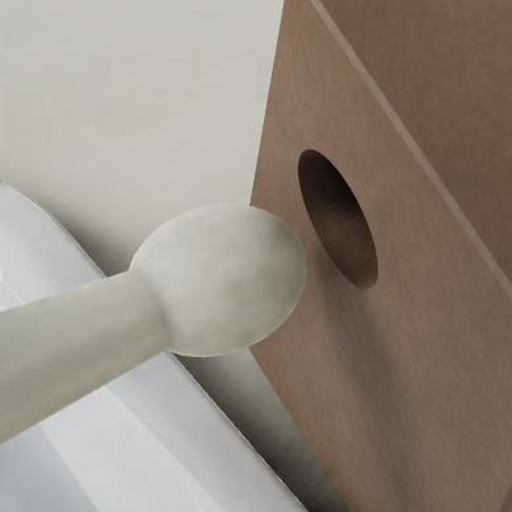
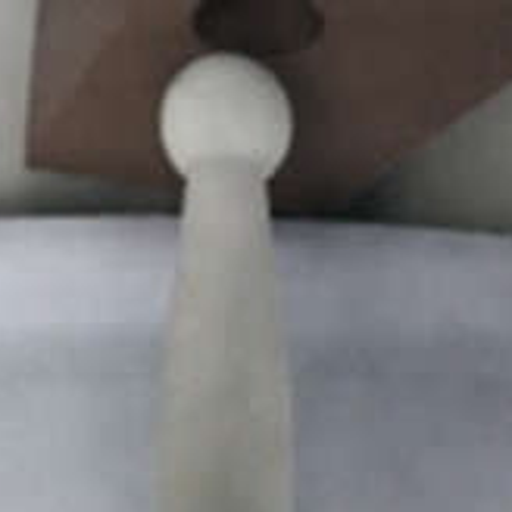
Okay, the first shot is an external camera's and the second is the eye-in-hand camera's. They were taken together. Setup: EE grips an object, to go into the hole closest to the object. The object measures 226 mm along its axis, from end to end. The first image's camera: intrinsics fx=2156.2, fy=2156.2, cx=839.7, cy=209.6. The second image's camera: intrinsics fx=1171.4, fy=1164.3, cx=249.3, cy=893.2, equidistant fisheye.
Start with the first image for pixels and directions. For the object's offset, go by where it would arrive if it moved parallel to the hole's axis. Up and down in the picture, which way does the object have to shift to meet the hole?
Up
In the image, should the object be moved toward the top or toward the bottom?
Top
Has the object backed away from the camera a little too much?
Yes
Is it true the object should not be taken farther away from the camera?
Yes
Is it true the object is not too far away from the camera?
No
